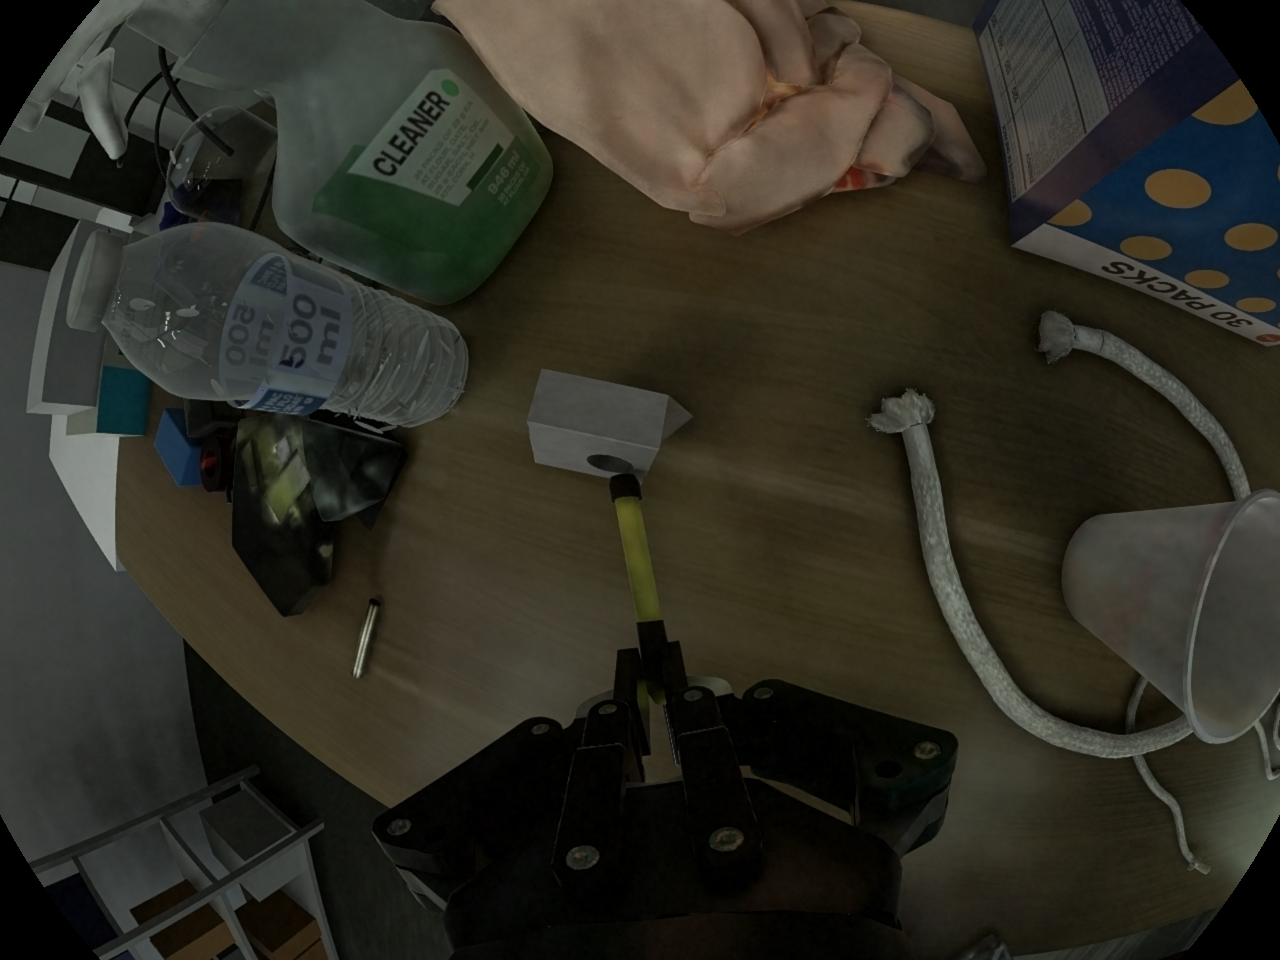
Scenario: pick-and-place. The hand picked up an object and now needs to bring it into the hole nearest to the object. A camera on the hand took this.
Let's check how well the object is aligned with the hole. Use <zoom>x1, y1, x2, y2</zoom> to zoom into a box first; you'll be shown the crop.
<zoom>500, 430, 690, 620</zoom>
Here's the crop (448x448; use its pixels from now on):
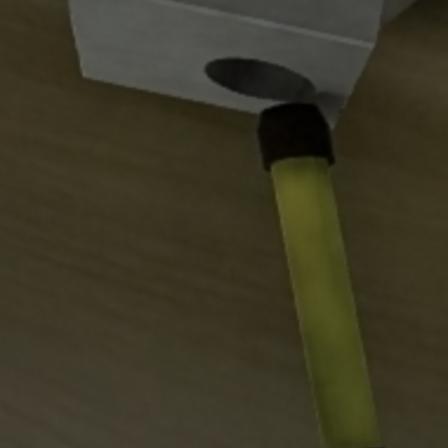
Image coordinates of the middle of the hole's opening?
(259, 80)
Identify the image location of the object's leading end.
(290, 112)
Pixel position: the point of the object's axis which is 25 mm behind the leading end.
(304, 268)
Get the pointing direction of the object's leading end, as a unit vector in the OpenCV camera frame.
[-0.10, -0.96, 0.27]
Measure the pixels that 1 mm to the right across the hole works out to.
6.4
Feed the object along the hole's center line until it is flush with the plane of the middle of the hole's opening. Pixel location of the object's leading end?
(294, 92)
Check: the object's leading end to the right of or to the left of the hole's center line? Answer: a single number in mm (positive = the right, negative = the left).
+5.8
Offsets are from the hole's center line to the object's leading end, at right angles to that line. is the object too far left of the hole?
no
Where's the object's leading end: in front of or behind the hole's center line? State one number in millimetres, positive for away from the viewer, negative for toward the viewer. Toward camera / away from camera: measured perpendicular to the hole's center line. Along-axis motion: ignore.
+2.4
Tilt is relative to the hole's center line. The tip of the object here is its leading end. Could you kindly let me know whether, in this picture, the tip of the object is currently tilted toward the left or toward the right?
The tip is tilted toward the left.
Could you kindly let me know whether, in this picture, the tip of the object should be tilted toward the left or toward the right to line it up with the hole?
The tip should be tilted toward the right.
